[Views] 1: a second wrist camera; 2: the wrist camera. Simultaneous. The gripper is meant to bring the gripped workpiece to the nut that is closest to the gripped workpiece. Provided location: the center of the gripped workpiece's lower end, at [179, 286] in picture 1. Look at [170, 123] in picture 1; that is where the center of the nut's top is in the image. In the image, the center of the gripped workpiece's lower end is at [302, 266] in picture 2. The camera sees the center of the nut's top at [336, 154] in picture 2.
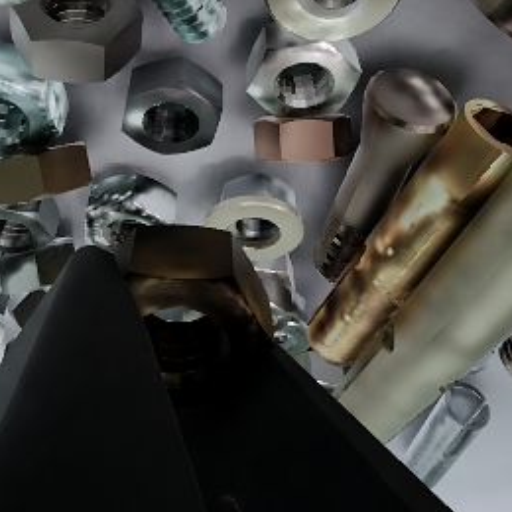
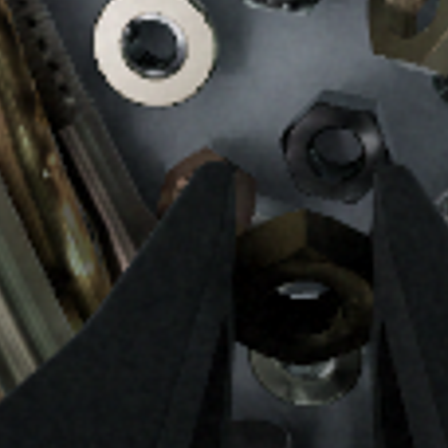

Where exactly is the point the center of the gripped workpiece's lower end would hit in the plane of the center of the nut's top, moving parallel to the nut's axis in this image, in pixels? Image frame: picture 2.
[329, 181]

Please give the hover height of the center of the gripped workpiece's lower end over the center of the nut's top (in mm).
24.4

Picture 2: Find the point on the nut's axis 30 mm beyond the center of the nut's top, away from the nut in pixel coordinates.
[303, 259]

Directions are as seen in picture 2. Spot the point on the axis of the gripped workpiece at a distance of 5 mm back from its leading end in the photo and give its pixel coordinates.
[303, 299]

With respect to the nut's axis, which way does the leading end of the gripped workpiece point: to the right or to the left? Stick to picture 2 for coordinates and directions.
left

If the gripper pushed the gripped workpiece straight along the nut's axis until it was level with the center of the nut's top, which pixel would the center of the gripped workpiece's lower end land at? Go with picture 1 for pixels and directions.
[190, 109]

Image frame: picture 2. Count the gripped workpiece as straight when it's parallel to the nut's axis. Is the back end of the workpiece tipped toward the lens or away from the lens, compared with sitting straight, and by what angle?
Away from the lens, 13°

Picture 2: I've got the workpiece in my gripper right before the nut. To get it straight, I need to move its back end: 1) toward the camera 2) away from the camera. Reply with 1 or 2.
1

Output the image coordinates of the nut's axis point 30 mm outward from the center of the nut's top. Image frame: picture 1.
[148, 357]

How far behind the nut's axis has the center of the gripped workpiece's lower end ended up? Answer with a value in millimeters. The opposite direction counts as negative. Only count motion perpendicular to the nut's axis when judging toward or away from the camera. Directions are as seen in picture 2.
3.7
